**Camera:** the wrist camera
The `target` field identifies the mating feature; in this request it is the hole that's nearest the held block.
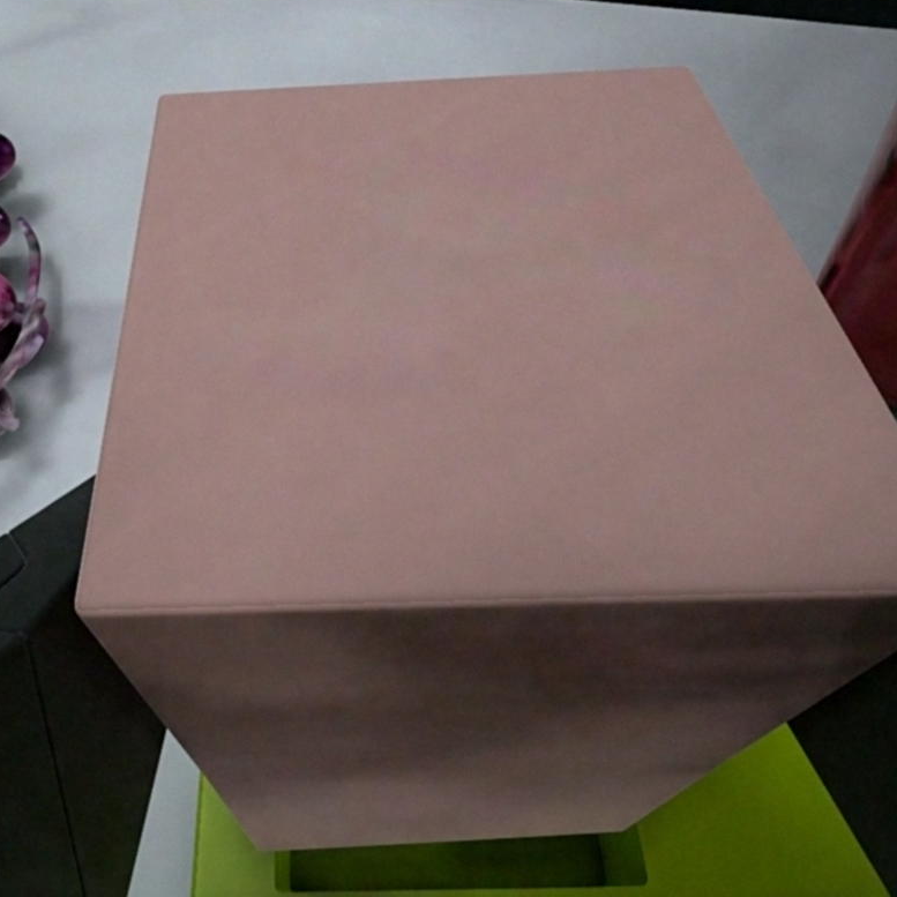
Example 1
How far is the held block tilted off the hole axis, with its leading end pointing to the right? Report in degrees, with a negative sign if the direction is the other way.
0
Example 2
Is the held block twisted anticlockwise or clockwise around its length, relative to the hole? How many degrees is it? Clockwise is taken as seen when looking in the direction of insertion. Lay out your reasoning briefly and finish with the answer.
Across its leading end, its midline runs from (257, 665) to (580, 645)
Matched to the hole, that would run from (257, 660) to (581, 650)
So it's rolled about 2° anticlockwise
=> Anticlockwise, 2°
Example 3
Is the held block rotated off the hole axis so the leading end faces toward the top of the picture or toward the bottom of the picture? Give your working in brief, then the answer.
Leading end at (419, 655)
50 mm back along its center line: (432, 536)
If it were straight, that would be at (435, 564)
The difference has a component of 29.1 px toward the top of the picture
At about 7.25 px/mm, that's 29.1 / 7.25 = 4.0 mm
Its rear end leans asin(4.0 / 50) = 5° that way, so its leading end points toward the bottom of the picture
=> Down
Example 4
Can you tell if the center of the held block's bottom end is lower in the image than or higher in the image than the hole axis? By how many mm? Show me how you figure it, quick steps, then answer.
Leading end at (419, 655), hole at (442, 689)
Gap along the axis ≈ 4.9 mm
Pushed straight in, it lands at (418, 661)
Its miss has a component of 28.6 px toward the top of the picture
Scale that way ≈ 5.75 px/mm
Offset = 28.6 / 5.75 = 5.0 mm
=> Higher, 5.0 mm
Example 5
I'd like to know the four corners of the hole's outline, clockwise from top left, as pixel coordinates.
(280, 537), (576, 527), (649, 885), (271, 896)
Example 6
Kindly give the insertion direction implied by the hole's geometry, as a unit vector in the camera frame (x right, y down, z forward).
[0.03, 0.60, 0.80]
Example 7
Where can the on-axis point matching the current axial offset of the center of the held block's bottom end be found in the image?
(443, 684)
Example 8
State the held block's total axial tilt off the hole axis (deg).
5°
